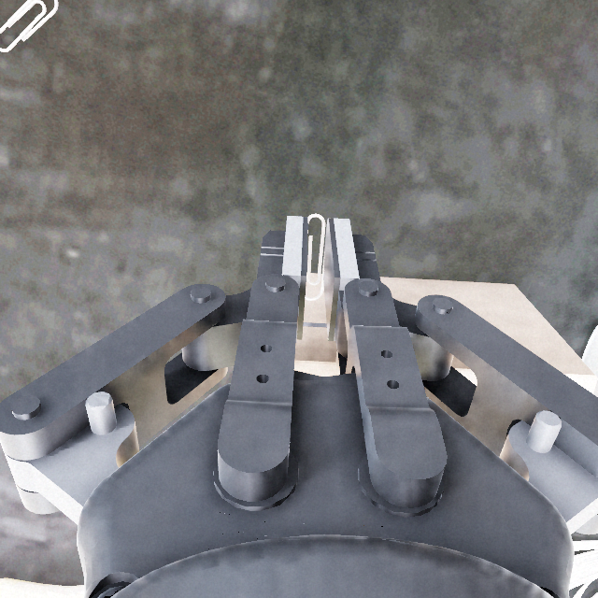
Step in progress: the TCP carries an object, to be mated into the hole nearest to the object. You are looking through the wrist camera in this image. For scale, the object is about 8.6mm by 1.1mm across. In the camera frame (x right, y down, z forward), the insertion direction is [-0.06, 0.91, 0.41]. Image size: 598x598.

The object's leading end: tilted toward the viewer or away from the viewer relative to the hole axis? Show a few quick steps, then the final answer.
If it were straight, the object would be seen about 66° from end-on
It's seen about 77° from end-on
Its back end leans 77 - 66 = 11° away from the viewer, so its leading end points toward the viewer
So: toward
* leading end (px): [310, 300]
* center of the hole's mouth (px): [314, 324]
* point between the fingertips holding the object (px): [315, 254]
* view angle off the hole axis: 64°
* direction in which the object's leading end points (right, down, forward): [-0.08, 0.97, 0.22]
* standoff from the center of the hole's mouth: 8.9 mm
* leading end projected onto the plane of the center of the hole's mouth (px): [308, 324]
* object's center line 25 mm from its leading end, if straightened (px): [315, 229]
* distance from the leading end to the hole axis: 1.9 mm
